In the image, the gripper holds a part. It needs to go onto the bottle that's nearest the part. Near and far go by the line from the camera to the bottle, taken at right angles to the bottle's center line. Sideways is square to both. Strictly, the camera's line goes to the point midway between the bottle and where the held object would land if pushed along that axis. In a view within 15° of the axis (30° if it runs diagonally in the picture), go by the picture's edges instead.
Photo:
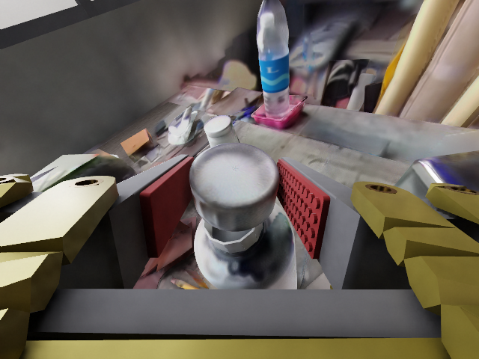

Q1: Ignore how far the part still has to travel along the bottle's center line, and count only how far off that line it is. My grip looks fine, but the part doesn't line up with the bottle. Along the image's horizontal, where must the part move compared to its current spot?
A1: To the left of it.

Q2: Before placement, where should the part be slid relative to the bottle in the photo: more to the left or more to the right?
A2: It should be slid more to the left.

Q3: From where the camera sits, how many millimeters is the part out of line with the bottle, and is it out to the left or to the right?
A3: 9 mm, to the right

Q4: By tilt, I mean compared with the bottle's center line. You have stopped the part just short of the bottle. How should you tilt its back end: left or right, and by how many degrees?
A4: Left, 14°

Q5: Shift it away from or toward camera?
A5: Away

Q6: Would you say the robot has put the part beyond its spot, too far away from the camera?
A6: No
